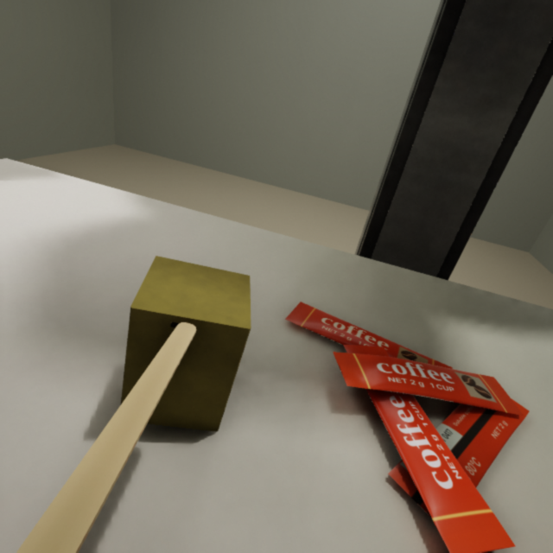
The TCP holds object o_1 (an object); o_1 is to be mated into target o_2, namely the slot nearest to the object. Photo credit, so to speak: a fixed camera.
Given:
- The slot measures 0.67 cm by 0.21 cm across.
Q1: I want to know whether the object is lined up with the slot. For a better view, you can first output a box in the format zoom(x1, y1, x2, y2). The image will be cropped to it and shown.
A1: zoom(110, 270, 250, 410)
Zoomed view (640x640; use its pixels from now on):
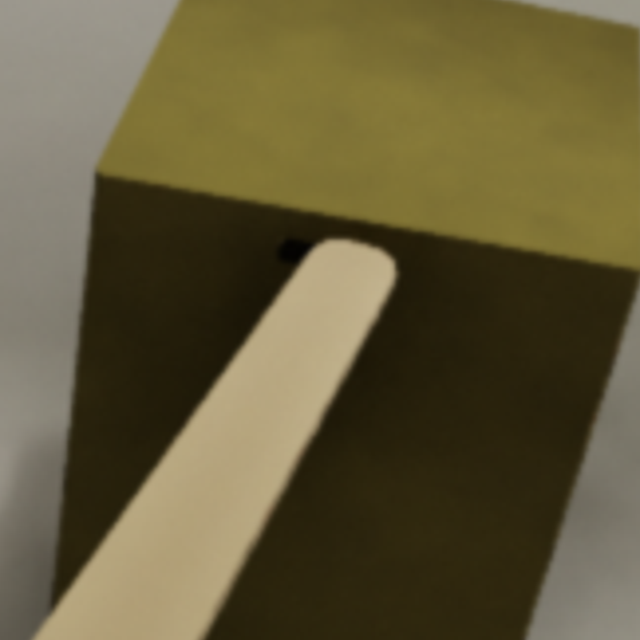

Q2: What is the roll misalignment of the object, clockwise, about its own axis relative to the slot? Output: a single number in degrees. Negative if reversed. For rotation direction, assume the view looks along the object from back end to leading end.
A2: 4

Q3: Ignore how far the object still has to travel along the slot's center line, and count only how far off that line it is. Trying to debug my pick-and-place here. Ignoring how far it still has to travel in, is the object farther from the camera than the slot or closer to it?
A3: Closer

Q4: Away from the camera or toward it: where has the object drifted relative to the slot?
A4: Toward it

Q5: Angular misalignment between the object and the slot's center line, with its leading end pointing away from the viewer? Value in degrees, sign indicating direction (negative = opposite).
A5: 16

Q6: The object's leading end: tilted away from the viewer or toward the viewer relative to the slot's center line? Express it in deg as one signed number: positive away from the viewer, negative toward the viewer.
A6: 16

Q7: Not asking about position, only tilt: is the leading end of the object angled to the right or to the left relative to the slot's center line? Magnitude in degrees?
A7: 8° right
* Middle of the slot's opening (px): (326, 257)
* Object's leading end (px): (362, 253)
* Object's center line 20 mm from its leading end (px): (281, 382)
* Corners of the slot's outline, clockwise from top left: (279, 237), (376, 253), (371, 276), (275, 260)
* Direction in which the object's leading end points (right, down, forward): [-0.02, -0.23, 0.97]
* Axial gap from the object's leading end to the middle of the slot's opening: 2.2 mm
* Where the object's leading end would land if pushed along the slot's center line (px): (366, 234)
